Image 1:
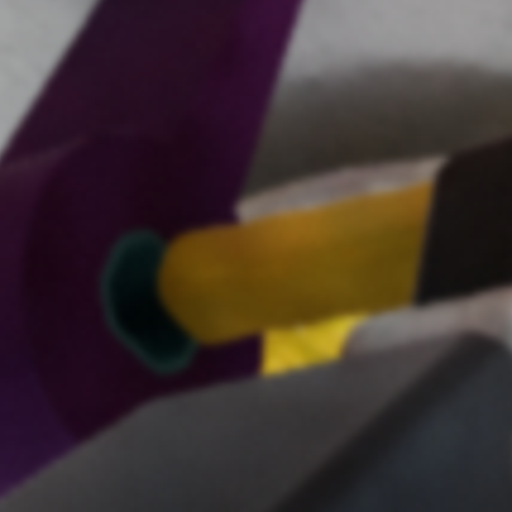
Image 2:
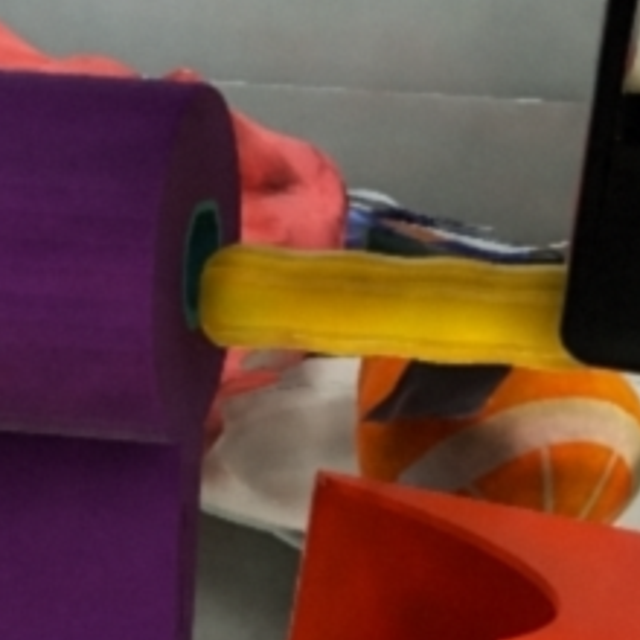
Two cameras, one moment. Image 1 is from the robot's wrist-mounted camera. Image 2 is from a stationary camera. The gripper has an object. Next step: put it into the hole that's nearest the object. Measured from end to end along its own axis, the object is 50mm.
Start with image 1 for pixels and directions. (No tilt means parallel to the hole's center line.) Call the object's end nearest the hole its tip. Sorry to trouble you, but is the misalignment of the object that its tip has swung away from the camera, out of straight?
No
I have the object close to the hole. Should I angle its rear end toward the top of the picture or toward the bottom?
Top
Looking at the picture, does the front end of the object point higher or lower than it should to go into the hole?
higher
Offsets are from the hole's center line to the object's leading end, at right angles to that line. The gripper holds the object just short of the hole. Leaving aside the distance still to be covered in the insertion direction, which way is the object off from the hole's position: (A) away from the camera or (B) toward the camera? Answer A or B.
A
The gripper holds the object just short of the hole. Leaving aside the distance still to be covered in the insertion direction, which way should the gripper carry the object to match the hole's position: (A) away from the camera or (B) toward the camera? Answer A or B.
B
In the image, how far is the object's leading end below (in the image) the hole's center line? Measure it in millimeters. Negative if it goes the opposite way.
-0.2
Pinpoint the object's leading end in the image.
[184, 291]
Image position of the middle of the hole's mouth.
[155, 301]
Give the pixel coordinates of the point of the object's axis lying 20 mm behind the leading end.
[330, 261]
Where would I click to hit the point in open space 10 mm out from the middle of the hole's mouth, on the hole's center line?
[223, 282]
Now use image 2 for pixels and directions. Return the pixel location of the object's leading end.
[210, 291]
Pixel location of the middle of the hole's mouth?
[203, 263]
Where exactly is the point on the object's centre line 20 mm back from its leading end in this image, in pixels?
[393, 305]
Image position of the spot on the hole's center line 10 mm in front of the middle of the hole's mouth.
[293, 269]
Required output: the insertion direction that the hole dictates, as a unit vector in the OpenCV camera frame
[-1.00, -0.07, 0.04]
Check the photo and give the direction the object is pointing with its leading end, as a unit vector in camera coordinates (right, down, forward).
[-0.99, -0.07, 0.10]
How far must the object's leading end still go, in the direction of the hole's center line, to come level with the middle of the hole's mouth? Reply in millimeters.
1.5 mm
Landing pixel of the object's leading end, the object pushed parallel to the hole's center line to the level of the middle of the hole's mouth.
[196, 290]
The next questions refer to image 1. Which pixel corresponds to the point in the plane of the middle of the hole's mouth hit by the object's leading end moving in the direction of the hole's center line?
[175, 293]
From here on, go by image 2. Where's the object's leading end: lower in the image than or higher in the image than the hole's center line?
lower
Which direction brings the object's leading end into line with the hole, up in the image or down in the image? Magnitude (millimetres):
3.0 mm up
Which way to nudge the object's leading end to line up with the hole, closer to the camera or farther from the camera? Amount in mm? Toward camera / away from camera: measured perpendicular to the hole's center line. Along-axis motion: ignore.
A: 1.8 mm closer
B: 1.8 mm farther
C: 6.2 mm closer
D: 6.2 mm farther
B
